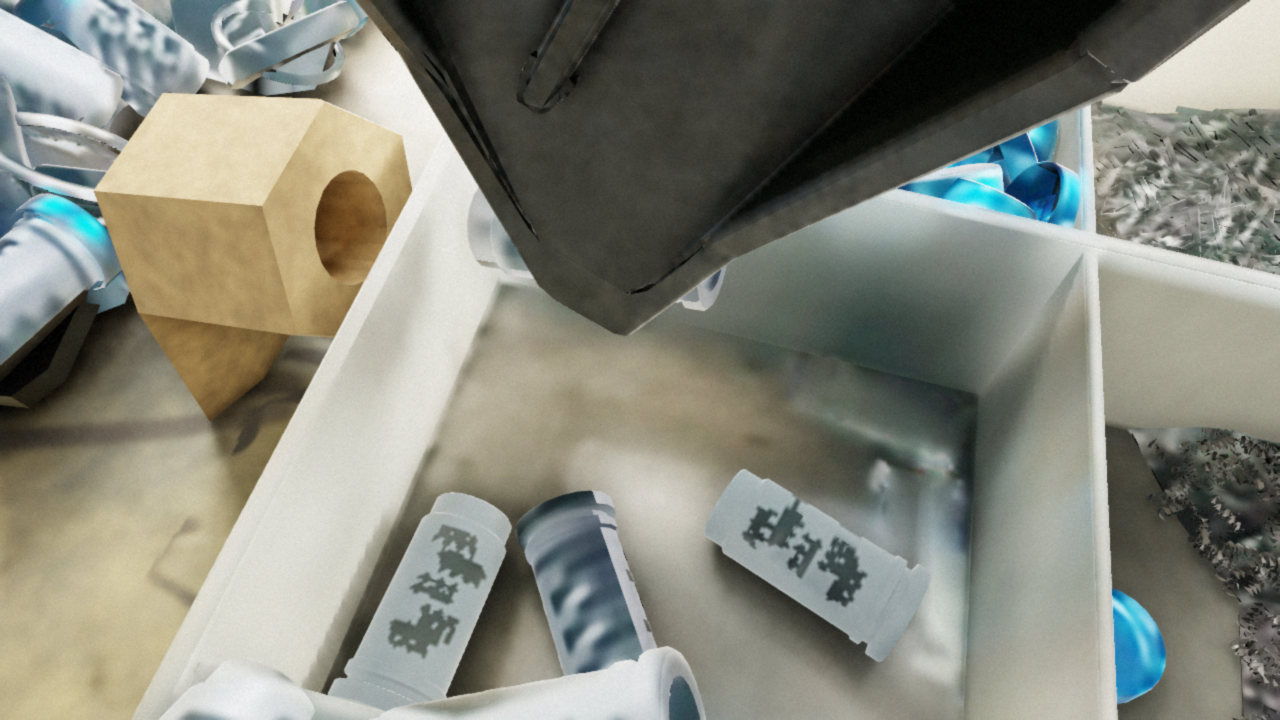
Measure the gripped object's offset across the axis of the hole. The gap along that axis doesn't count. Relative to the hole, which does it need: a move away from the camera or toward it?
toward
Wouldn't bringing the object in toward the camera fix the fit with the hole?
Yes
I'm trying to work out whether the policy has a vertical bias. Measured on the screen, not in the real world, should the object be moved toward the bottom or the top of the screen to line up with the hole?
Bottom
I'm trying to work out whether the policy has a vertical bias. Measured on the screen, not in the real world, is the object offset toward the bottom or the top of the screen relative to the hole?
Top
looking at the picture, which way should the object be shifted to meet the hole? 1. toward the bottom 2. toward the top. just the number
1
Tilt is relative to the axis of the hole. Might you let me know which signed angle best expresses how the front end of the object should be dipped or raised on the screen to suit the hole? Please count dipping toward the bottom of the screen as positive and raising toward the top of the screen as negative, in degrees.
+1.9°
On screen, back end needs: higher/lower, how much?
Higher, 1.9°
